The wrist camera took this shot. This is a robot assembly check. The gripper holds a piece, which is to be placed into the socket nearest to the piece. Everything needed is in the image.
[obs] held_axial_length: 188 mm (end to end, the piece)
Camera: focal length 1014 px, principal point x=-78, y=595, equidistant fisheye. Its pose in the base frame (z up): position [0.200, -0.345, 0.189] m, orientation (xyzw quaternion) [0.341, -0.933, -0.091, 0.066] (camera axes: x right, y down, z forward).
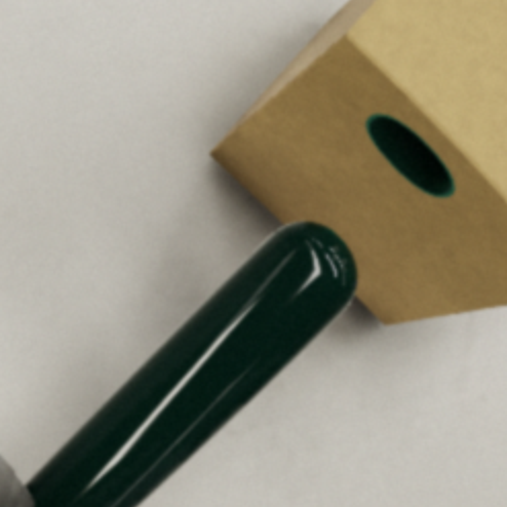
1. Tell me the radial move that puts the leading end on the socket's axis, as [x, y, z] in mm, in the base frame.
[-0.9, 0.0, -2.9]

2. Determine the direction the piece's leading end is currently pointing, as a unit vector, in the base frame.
[-0.08, -1.00, 0.04]

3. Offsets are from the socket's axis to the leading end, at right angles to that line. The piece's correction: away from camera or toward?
Away from the camera.

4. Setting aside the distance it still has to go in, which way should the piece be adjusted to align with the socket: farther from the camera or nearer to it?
Farther

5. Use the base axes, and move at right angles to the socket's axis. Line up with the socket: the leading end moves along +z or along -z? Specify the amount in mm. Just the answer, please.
-z, 3 mm

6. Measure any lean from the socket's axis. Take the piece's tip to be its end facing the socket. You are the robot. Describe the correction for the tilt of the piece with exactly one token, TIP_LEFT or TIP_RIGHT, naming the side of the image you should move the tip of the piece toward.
TIP_LEFT

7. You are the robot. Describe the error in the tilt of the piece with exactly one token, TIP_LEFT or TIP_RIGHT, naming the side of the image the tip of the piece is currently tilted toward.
TIP_RIGHT
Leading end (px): x=338, y=242
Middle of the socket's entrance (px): x=410, y=156
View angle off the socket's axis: 60°
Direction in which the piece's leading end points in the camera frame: [0.71, -0.69, -0.15]
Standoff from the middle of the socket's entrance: 20 mm
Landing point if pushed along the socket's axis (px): x=416, y=148
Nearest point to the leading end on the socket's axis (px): x=334, y=249
